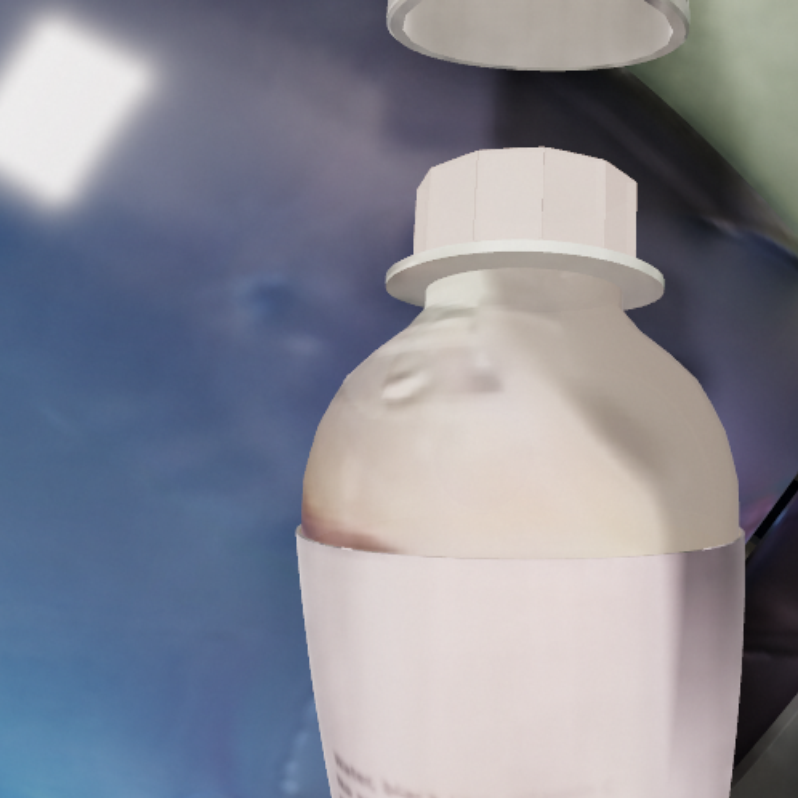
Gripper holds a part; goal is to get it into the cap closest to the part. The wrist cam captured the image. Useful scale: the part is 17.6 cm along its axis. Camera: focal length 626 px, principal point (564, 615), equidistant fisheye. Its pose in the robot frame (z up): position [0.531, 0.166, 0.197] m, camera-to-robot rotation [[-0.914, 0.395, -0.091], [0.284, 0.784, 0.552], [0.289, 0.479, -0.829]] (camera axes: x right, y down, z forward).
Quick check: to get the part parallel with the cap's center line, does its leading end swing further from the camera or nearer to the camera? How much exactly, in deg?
15 degrees nearer
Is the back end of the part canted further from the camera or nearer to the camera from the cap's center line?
Nearer
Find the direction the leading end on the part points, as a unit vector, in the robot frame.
[-0.38, -0.90, -0.22]
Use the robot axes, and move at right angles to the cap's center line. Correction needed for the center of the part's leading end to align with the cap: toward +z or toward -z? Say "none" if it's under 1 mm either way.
+z
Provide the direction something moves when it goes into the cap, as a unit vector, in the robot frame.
[-0.33, -0.94, 0.03]
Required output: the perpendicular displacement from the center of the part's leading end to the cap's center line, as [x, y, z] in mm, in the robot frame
[2.9, -0.6, 13.9]
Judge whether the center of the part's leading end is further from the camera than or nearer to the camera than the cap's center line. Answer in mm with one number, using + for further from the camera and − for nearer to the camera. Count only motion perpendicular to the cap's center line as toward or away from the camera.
14
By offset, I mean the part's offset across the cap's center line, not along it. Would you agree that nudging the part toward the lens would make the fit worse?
No
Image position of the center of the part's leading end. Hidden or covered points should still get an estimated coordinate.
(528, 192)
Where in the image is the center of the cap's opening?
(538, 29)
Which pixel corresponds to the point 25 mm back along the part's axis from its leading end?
(523, 346)
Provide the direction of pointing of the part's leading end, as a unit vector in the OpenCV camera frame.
[0.02, -0.96, -0.28]
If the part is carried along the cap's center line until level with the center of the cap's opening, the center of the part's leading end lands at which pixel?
(534, 61)
